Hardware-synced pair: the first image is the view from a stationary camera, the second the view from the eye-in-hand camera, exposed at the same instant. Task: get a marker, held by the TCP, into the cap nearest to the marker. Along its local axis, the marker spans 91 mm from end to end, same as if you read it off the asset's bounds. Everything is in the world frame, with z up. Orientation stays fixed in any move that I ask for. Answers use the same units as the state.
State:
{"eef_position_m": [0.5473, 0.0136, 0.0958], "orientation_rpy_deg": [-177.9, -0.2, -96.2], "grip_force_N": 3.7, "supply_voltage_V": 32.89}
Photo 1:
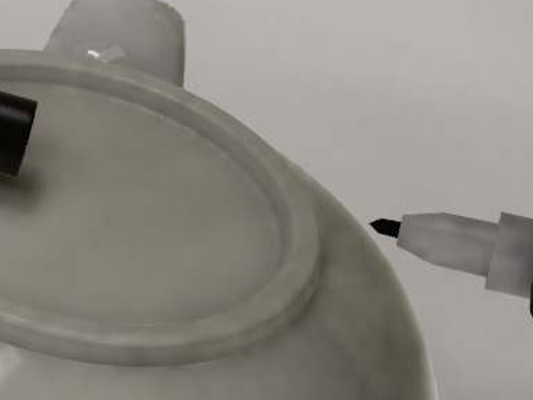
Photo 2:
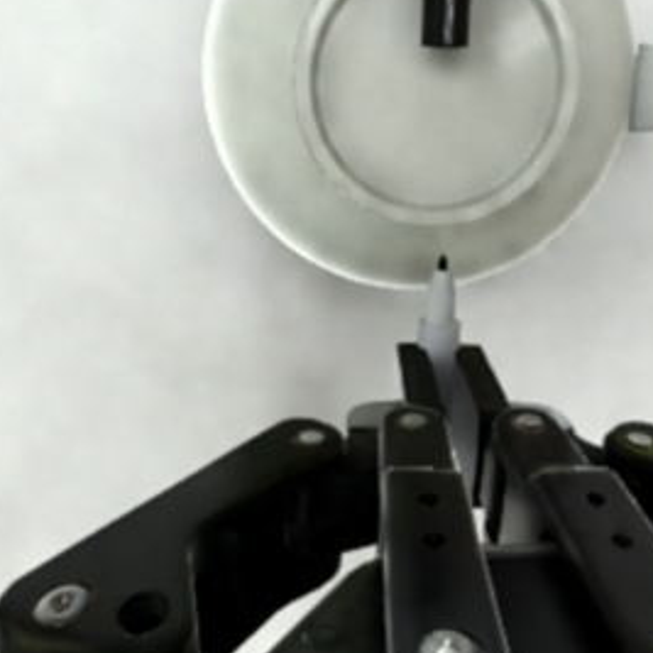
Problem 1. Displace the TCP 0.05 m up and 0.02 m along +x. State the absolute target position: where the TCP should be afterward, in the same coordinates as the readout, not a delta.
[0.5673, 0.0136, 0.1458]
